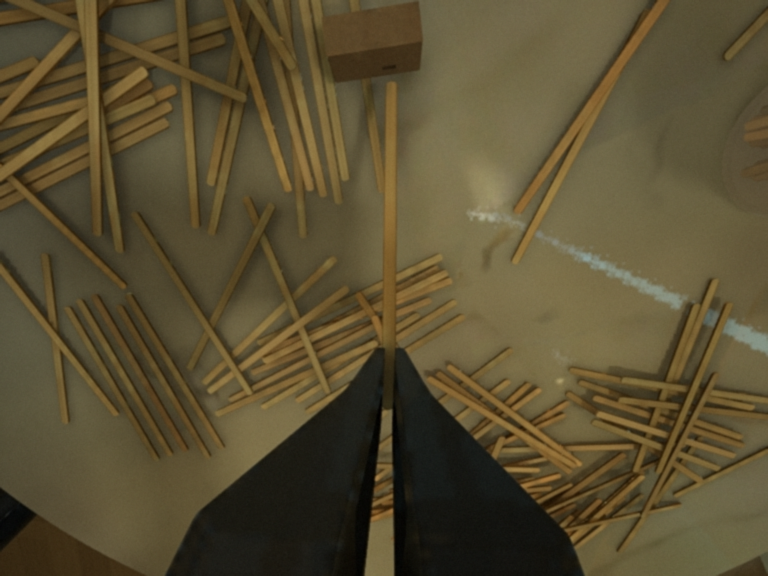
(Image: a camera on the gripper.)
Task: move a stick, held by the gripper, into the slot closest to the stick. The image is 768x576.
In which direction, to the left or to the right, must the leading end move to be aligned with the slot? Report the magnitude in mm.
0.2 mm left

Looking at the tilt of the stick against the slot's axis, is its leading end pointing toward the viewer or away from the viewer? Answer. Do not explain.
Away

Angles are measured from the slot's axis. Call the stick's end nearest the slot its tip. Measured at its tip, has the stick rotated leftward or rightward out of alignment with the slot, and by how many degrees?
Rightward, 6°

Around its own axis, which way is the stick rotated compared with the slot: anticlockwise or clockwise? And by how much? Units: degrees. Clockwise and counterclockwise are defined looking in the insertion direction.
Can't tell exactly from this view: probably between 15° clockwise and 19° anticlockwise. I'd look again from closer, or from another side.

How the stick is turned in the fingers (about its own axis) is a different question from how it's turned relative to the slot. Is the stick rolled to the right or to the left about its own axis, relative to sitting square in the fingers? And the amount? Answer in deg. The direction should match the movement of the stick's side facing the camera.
Hard to tell from this view: probably between 30° left and 4° right. A closer look or another angle would help.
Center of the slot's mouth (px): (389, 67)
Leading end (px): (391, 82)
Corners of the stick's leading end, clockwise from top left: (386, 81), (396, 81), (396, 84), (386, 84)
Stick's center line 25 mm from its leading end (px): (391, 134)
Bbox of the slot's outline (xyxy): [381, 64, 396, 70]
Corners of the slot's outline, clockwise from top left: (381, 66), (396, 64), (396, 68), (382, 70)
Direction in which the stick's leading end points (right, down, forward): [0.01, -0.98, 0.21]
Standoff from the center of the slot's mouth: 7.1 mm
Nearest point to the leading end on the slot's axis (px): (391, 84)
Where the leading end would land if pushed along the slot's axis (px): (389, 65)
